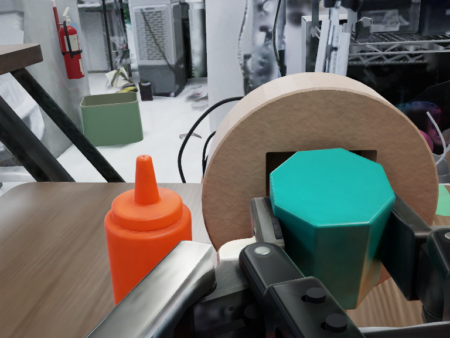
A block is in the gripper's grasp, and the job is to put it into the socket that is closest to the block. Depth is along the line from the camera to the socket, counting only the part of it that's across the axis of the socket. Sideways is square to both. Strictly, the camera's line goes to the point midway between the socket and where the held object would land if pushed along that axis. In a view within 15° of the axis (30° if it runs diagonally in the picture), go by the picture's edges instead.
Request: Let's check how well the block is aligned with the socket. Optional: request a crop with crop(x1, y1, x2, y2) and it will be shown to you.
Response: crop(170, 50, 450, 330)
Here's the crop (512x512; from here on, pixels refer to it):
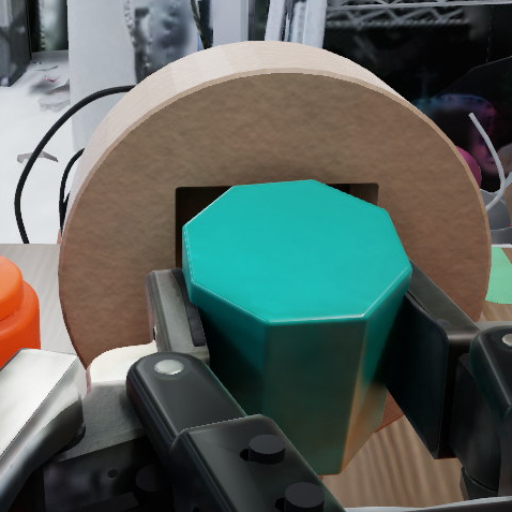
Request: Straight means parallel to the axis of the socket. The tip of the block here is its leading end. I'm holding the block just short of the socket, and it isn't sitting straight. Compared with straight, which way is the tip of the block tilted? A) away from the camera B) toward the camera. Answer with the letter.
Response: B
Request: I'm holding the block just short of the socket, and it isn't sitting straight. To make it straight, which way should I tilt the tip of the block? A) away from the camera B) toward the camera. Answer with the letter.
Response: A
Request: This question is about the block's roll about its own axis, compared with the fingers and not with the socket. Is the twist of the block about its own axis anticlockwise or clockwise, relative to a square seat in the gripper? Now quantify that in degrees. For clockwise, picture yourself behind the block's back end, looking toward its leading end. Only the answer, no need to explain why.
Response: 0 degrees
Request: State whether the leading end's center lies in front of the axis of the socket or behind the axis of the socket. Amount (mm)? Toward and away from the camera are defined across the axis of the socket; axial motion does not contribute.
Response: 9 mm in front
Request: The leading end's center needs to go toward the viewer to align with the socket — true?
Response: no
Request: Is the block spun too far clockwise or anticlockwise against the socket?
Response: anticlockwise
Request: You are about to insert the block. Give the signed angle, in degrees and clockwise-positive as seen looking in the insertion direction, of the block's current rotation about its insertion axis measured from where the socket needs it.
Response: -2°
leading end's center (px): [267, 261]
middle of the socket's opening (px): [272, 282]
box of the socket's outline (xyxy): [175, 182, 379, 373]
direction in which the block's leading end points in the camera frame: [-0.05, -0.60, 0.80]
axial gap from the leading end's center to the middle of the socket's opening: 9 mm
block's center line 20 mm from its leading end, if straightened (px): [283, 306]
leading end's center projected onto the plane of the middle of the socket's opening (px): [260, 244]
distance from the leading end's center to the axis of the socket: 9 mm
